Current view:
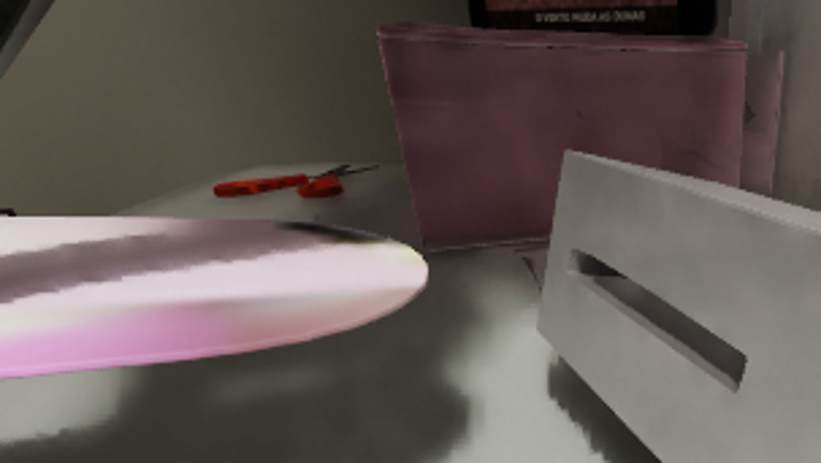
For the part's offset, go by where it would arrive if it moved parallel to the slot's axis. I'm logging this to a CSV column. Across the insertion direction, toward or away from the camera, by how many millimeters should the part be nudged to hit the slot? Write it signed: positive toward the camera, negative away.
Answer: 18.5
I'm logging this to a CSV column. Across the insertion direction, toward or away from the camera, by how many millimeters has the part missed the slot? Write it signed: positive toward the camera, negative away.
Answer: -18.5
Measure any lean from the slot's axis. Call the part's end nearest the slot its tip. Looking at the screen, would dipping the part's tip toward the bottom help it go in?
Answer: Yes
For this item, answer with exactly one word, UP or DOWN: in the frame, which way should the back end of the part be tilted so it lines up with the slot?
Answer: UP
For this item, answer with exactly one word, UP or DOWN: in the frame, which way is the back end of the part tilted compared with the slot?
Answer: DOWN
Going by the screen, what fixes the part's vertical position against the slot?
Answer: Bring it lower
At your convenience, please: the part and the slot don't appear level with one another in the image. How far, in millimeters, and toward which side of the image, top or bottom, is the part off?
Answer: Toward the top, 4.3 mm
